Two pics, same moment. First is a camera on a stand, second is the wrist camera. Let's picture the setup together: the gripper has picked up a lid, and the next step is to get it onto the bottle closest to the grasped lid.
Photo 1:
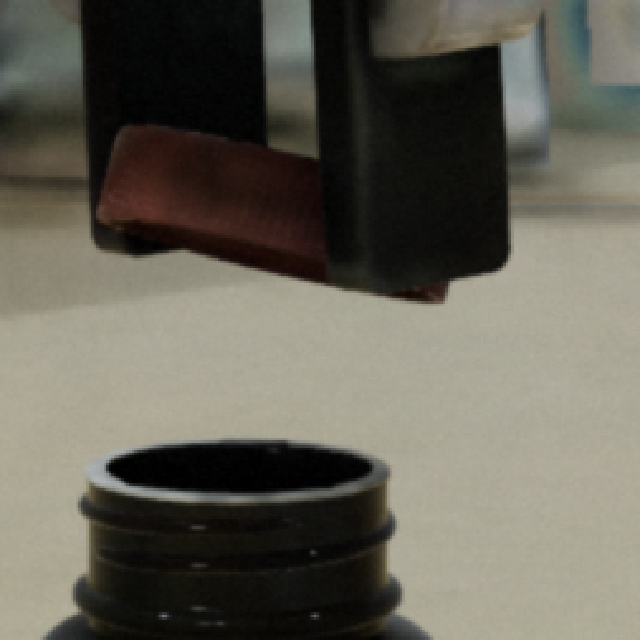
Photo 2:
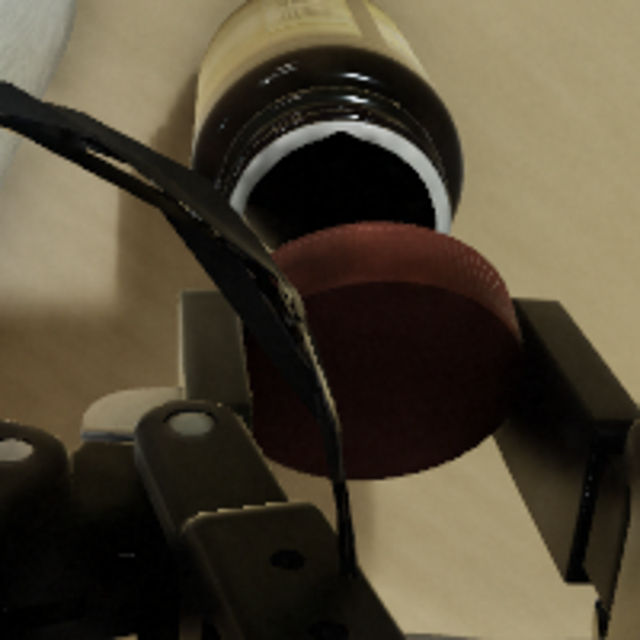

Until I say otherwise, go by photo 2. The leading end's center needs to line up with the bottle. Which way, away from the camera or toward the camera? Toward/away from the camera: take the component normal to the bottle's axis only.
Toward
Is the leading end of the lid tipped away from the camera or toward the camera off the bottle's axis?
Toward
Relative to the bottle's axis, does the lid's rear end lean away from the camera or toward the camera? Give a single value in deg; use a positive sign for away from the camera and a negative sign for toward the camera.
19
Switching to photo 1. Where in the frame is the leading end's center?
(270, 260)
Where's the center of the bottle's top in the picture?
(237, 467)
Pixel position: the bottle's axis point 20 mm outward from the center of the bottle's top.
(237, 294)
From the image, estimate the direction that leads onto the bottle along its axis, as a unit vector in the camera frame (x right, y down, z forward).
[0.00, 0.98, 0.19]
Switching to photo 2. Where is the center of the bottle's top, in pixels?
(337, 229)
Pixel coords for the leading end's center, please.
(363, 332)
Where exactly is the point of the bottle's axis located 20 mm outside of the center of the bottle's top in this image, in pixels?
(349, 281)
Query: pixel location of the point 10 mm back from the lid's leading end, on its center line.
(371, 385)
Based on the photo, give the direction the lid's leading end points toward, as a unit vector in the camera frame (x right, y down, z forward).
[0.02, -0.67, 0.74]
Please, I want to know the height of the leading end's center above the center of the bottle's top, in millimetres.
23.0
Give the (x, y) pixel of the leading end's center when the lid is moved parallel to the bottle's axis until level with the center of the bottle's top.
(348, 267)
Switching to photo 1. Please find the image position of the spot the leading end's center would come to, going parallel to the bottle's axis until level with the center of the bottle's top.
(270, 457)
